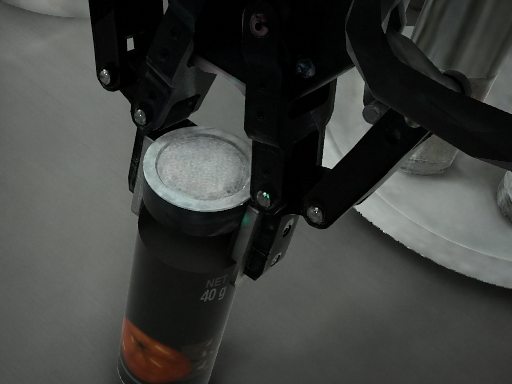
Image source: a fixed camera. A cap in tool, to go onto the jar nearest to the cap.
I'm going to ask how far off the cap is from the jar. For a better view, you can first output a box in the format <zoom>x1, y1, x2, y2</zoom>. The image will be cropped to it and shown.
<zoom>100, 90, 310, 300</zoom>
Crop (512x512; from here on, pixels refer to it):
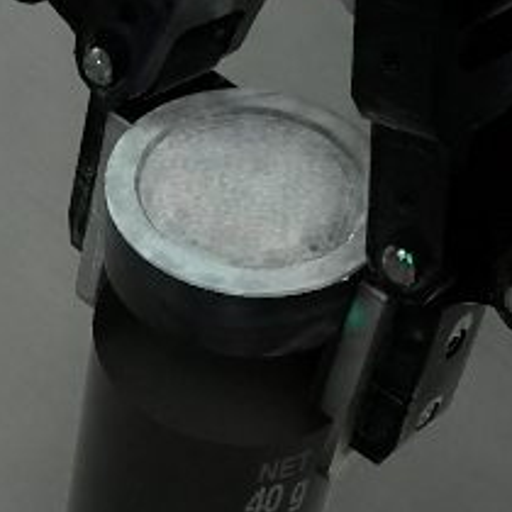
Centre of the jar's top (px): (233, 334)
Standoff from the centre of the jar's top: 11.3 mm
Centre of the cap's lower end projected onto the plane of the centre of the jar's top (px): (234, 303)
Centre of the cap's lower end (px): (246, 249)

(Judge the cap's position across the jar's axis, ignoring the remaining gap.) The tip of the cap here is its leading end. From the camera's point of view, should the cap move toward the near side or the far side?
Toward the near side.

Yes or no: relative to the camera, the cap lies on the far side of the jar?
Yes
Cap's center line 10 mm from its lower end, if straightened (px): (257, 199)
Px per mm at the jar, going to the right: 7.0
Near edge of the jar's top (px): (209, 442)
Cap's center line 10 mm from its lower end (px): (251, 198)
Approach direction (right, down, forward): [-0.20, 0.69, 0.69]
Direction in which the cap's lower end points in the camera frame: [-0.12, 0.70, 0.71]
